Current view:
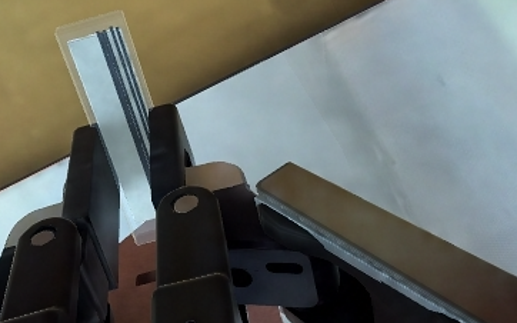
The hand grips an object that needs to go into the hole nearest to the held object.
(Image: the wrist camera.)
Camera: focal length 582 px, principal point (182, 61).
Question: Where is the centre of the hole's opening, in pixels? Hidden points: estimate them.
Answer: (168, 271)

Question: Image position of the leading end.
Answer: (164, 234)

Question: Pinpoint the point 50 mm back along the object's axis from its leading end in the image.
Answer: (110, 82)

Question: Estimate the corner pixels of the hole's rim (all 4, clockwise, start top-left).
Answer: (136, 275), (200, 257), (201, 268), (135, 286)

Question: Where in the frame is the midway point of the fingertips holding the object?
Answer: (134, 147)

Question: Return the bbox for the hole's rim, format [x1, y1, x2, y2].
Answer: [135, 257, 201, 286]

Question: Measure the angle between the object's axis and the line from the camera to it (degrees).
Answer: 50°

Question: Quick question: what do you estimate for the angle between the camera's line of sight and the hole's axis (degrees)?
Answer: 62°

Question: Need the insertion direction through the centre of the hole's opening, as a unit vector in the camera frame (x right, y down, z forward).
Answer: [0.29, 0.94, 0.16]

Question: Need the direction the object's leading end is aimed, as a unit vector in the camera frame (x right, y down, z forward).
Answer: [0.25, 0.87, 0.43]

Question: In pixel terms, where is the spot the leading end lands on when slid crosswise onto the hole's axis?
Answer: (161, 249)

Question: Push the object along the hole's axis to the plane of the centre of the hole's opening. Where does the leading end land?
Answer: (171, 256)

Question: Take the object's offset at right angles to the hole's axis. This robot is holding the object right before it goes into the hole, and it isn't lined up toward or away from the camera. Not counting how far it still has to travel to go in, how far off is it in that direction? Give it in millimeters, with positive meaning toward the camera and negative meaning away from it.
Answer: -8.0 mm

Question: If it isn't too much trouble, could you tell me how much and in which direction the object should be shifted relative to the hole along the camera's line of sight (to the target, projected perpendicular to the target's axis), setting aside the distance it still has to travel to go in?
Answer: 8.0 mm toward the camera

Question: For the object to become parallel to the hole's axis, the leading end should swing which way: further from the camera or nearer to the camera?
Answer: nearer

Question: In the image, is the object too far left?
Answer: No

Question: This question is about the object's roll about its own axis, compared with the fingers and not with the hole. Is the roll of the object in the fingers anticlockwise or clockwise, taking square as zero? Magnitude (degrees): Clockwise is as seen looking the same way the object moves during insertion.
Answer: anticlockwise, 2°

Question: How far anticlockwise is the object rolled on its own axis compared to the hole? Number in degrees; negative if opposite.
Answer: 1
